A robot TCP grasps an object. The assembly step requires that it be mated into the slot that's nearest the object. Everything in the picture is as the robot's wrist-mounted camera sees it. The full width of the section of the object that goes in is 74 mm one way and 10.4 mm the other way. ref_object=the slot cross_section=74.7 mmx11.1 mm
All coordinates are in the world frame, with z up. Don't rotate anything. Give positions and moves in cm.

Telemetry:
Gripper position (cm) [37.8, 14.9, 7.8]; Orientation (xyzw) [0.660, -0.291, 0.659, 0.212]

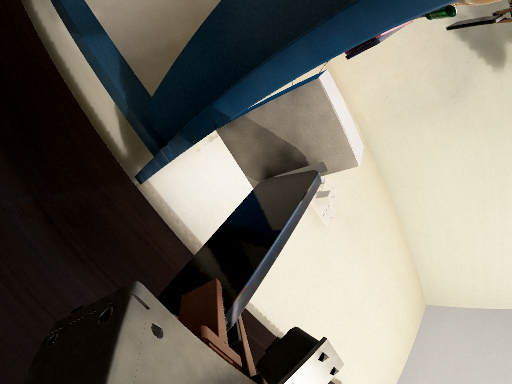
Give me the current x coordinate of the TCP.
37.8
